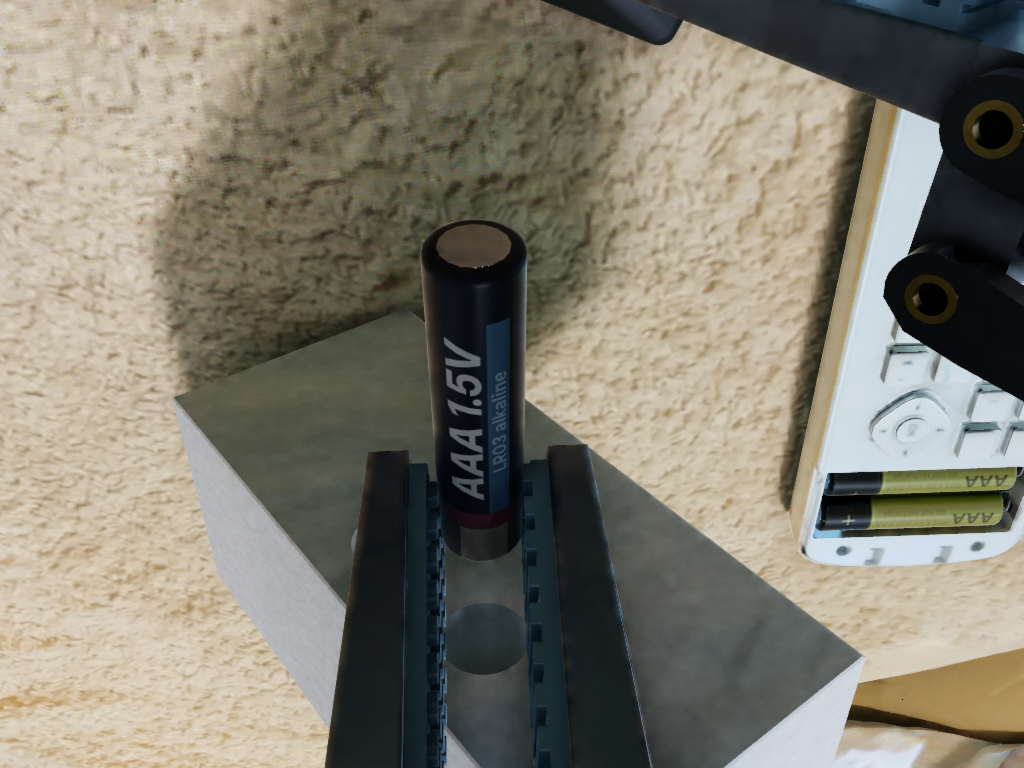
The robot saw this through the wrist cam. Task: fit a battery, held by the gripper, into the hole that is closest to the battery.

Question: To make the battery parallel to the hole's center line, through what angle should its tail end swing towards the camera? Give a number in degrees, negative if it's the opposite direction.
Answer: -7

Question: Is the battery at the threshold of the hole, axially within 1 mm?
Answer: No

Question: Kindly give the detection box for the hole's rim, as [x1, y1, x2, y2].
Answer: [439, 603, 529, 674]

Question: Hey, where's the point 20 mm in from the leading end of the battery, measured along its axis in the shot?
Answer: (478, 425)

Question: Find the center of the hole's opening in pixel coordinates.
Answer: (484, 637)

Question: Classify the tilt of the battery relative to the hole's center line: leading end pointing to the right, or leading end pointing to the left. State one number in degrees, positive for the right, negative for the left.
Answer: 0

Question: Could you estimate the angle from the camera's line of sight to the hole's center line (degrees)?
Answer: 40°

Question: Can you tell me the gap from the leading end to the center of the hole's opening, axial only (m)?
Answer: 0.0193 m

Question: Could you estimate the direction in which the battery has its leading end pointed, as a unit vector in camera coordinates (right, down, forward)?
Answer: [0.00, 0.73, 0.68]

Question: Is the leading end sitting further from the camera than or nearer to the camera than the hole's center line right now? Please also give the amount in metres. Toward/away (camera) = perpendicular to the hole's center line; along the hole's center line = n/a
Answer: 0.0000 m

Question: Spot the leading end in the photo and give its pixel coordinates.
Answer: (482, 536)

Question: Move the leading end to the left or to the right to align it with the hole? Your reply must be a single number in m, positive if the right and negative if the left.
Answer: -0.0002

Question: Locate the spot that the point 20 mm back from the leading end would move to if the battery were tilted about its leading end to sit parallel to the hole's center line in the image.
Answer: (477, 410)

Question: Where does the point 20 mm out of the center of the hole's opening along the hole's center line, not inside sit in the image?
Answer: (480, 532)
